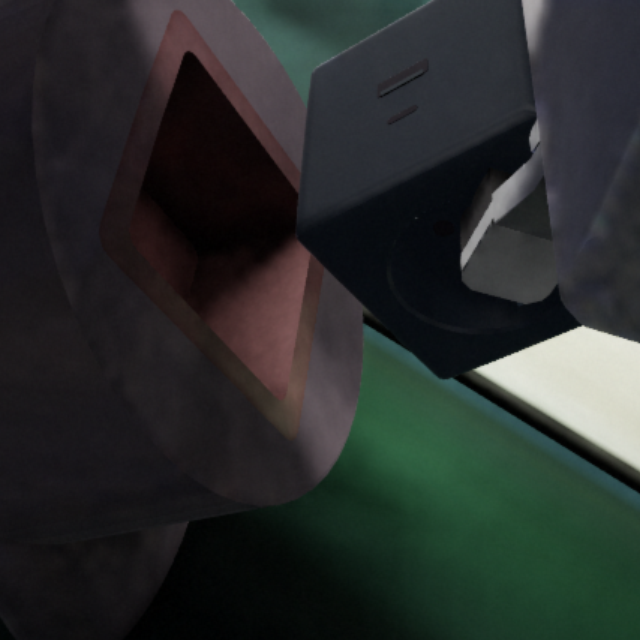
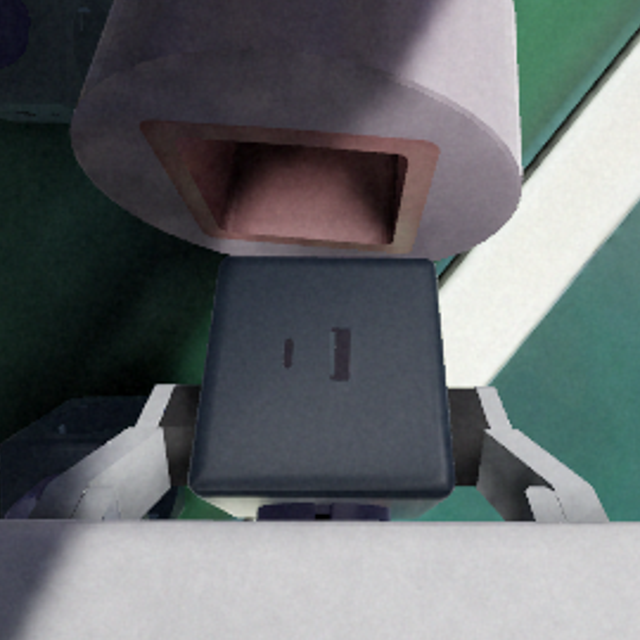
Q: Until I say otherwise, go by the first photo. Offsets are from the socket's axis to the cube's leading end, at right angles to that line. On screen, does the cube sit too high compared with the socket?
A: No
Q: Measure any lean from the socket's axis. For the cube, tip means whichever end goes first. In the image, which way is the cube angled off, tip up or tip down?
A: Tip down
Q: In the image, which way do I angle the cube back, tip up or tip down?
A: Tip up
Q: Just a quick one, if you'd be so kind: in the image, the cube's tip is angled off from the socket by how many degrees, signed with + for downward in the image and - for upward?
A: +9°
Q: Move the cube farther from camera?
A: No
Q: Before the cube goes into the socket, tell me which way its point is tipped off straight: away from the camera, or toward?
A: Away
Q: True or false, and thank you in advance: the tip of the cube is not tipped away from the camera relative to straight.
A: False
